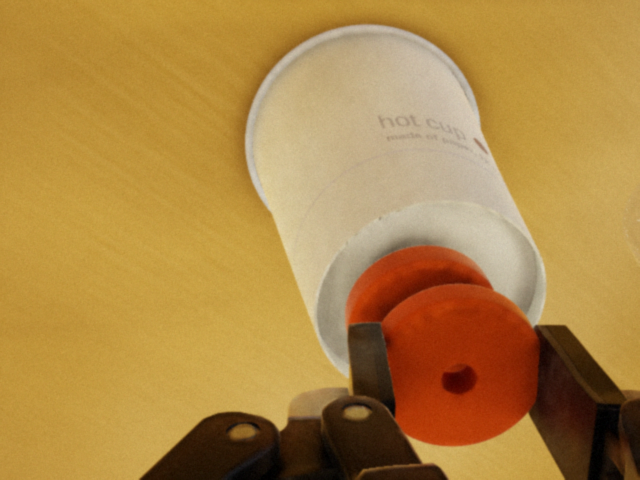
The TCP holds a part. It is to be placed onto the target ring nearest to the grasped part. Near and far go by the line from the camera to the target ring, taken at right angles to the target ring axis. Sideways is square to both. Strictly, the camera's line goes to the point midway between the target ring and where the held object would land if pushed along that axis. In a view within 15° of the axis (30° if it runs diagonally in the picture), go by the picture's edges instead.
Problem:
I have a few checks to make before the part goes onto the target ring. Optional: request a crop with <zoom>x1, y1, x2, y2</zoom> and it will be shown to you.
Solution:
<zoom>320, 180, 620, 480</zoom>
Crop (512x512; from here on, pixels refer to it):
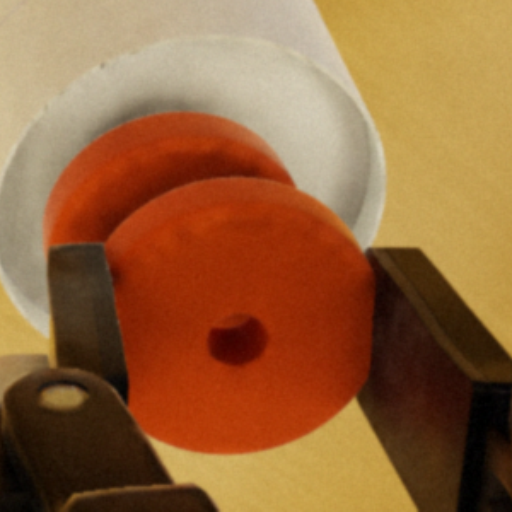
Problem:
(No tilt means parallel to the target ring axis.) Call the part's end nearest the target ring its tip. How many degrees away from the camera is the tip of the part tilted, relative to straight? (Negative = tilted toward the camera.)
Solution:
7°
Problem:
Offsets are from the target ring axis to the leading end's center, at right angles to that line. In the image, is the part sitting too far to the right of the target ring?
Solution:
Yes
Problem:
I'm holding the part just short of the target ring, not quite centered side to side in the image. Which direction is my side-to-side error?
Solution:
Rightward.
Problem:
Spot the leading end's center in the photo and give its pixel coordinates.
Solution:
(224, 298)
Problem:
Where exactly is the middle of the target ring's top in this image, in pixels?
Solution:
(181, 256)
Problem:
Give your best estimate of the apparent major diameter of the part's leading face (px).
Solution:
284 px
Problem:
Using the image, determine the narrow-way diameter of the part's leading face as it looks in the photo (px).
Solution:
237 px
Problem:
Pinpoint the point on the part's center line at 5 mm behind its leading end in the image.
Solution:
(230, 319)
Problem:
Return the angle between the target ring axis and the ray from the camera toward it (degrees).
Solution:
39 deg
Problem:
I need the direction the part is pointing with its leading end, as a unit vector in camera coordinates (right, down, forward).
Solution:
[-0.01, -0.40, 0.92]
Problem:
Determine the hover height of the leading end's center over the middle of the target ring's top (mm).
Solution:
12 mm
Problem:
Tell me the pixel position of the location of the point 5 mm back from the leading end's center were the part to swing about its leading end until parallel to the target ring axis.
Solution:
(234, 322)
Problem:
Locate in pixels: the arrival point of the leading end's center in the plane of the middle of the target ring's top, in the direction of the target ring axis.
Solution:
(202, 245)
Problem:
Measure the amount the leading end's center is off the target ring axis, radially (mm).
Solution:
3 mm
